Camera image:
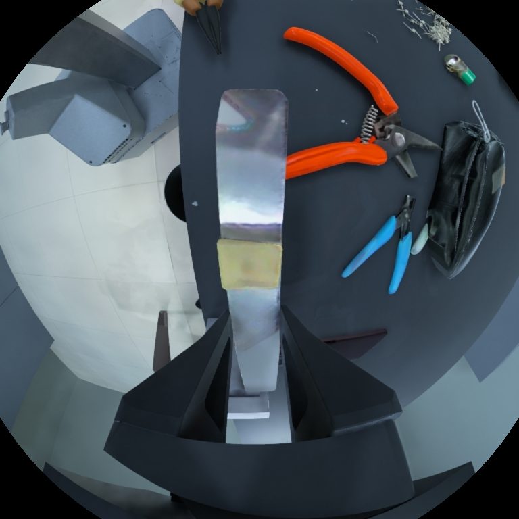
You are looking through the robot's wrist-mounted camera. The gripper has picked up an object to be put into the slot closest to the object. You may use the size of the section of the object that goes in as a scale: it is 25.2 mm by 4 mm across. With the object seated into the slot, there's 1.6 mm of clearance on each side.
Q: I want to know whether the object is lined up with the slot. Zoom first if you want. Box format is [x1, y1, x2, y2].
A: [200, 310, 320, 430]
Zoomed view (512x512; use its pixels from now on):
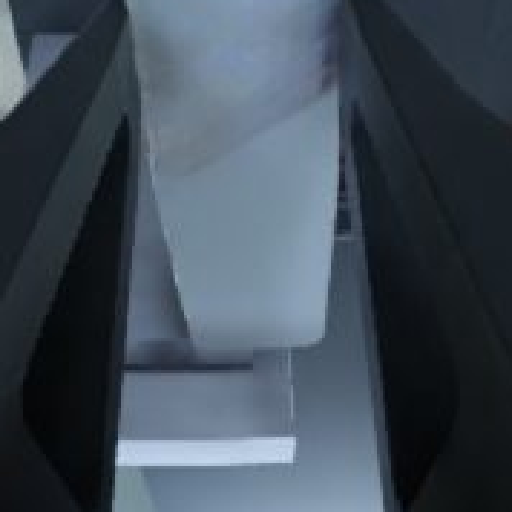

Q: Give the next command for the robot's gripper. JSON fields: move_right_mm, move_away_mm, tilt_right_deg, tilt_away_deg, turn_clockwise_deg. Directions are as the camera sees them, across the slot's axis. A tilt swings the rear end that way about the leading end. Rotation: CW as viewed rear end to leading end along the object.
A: {"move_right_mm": -14.8, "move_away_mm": -0.5, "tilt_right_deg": 0, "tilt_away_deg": -4, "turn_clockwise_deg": -1}

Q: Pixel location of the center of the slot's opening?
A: (179, 356)

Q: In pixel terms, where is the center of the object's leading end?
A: (255, 342)

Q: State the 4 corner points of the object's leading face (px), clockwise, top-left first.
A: (196, 334), (312, 331), (314, 348), (196, 351)

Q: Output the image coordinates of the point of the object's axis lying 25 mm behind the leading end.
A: (252, 279)

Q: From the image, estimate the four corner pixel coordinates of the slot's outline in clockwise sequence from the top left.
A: (106, 339), (252, 338), (253, 370), (105, 372)

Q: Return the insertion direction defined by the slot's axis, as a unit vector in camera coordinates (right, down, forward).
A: [0.01, 0.85, 0.52]

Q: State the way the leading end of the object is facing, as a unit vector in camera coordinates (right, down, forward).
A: [0.02, 0.89, 0.46]

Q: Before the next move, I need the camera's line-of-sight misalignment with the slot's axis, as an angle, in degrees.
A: 22

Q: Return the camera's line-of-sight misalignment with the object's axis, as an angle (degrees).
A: 27

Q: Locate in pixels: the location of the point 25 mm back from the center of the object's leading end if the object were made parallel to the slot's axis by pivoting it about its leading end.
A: (253, 287)

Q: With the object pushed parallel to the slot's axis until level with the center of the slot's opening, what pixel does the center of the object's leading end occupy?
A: (255, 346)
